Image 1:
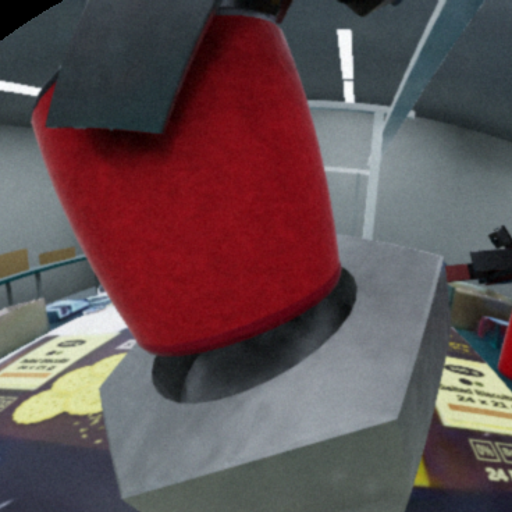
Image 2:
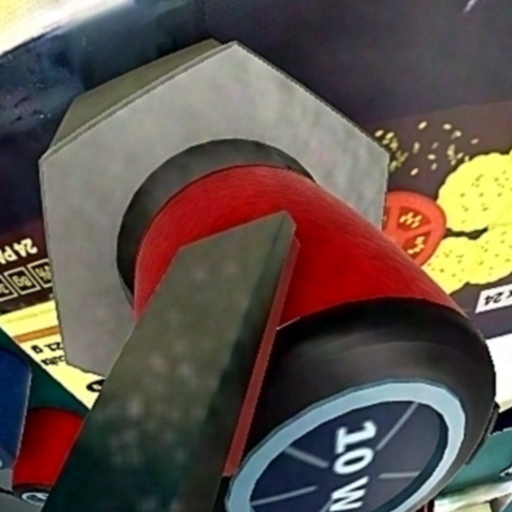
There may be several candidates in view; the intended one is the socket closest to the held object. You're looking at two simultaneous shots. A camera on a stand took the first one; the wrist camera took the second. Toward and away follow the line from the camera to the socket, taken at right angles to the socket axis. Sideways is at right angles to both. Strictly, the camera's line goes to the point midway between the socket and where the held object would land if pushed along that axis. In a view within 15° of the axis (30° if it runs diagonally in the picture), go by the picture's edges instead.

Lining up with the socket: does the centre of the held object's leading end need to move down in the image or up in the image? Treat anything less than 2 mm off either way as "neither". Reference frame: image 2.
up
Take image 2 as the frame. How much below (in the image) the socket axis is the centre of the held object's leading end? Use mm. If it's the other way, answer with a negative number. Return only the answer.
4
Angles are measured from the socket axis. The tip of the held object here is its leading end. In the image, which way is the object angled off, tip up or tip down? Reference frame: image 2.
Tip up
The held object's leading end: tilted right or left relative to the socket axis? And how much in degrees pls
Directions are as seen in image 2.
4 degrees right
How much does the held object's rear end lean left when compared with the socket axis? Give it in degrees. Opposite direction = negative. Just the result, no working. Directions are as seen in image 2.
4
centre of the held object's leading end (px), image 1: [235, 295]
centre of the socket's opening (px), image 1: [244, 317]
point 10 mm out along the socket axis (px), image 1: [232, 294]
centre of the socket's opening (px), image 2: [231, 252]
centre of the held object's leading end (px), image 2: [245, 269]
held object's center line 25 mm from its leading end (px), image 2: [265, 308]
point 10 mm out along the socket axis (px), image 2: [240, 261]
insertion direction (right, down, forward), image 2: [-0.35, -0.42, 0.84]
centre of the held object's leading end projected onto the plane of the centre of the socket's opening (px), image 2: [239, 262]
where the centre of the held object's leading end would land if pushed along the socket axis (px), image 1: [244, 311]
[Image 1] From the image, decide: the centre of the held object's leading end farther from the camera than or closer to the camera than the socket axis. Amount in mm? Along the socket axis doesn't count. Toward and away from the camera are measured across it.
5 mm farther
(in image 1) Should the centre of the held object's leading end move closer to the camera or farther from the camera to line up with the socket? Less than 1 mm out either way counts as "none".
closer
